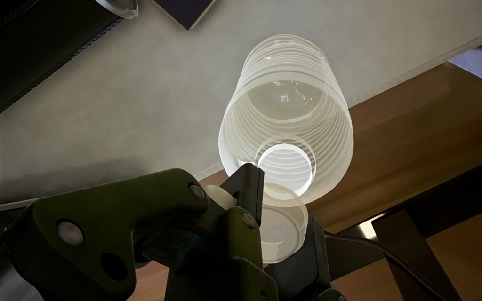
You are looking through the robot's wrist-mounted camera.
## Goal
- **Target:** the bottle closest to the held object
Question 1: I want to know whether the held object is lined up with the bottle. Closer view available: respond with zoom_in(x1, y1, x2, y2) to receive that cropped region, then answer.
zoom_in(180, 120, 350, 290)
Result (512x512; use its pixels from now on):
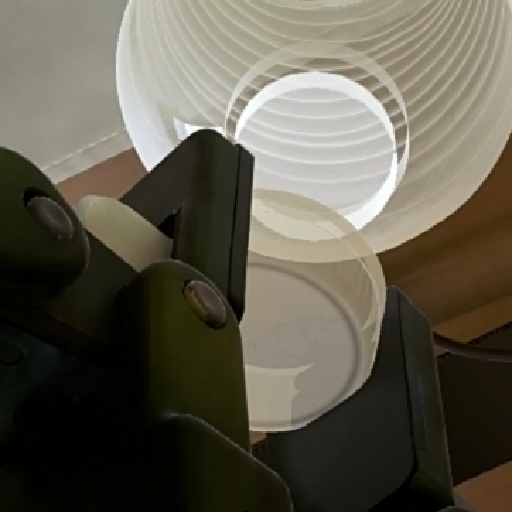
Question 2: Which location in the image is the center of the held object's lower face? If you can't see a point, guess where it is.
[267, 285]
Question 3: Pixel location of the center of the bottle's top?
[314, 165]
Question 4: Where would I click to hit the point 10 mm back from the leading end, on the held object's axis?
[256, 338]
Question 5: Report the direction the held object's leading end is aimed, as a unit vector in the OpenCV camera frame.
[0.17, -0.51, 0.85]
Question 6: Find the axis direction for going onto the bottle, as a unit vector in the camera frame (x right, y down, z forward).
[0.08, -0.32, 0.94]
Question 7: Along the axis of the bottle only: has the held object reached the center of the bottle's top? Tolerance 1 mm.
no
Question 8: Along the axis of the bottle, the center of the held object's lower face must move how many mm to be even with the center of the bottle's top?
25 mm
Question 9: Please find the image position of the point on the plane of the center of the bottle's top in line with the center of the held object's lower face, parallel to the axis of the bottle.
[274, 203]
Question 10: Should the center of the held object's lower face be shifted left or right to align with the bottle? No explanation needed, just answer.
right
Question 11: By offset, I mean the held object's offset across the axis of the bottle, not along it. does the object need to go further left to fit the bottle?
no
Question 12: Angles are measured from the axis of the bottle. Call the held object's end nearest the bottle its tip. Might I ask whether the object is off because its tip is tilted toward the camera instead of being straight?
Yes
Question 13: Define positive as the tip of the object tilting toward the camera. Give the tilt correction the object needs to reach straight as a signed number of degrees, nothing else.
-12
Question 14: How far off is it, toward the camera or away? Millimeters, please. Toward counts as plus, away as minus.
-6 mm
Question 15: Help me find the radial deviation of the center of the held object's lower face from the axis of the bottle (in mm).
8 mm
